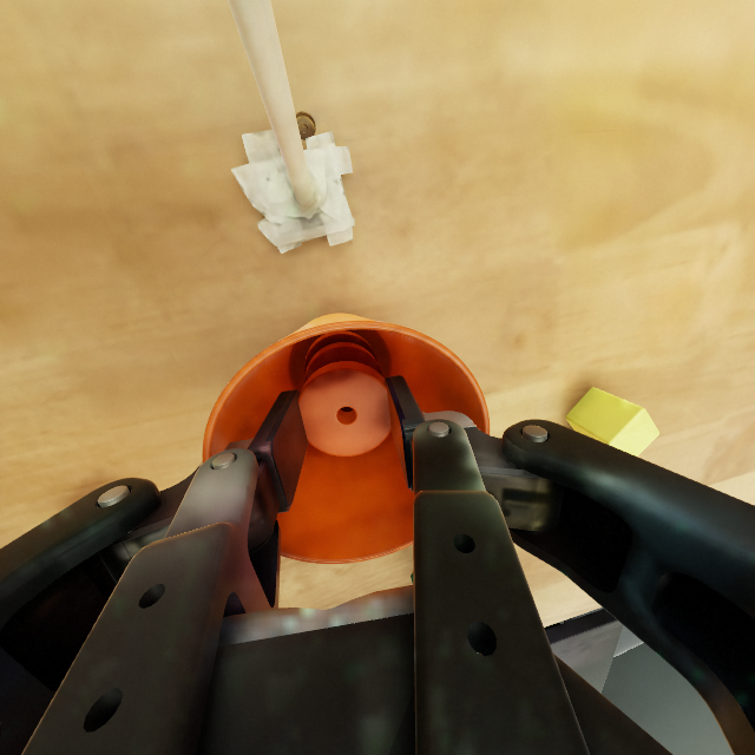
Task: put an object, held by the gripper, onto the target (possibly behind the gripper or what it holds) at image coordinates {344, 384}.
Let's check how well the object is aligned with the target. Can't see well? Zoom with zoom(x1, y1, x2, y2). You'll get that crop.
zoom(270, 340, 410, 480)
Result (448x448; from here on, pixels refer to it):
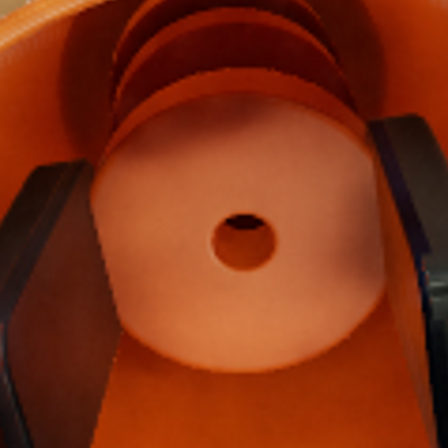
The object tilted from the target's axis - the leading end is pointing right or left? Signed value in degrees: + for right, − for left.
6
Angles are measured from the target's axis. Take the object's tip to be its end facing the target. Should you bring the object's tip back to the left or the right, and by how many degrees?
The left, 6°
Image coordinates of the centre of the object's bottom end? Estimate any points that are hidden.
[244, 205]
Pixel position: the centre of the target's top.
[238, 144]
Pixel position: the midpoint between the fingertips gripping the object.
[243, 213]
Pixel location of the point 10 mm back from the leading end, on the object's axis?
[243, 244]
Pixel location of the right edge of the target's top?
[361, 120]
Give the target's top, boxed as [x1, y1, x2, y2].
[108, 21, 361, 253]
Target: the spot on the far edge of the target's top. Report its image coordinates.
[259, 253]
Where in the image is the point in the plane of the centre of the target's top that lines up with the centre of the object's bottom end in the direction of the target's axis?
[233, 144]
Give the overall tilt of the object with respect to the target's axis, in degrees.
6°
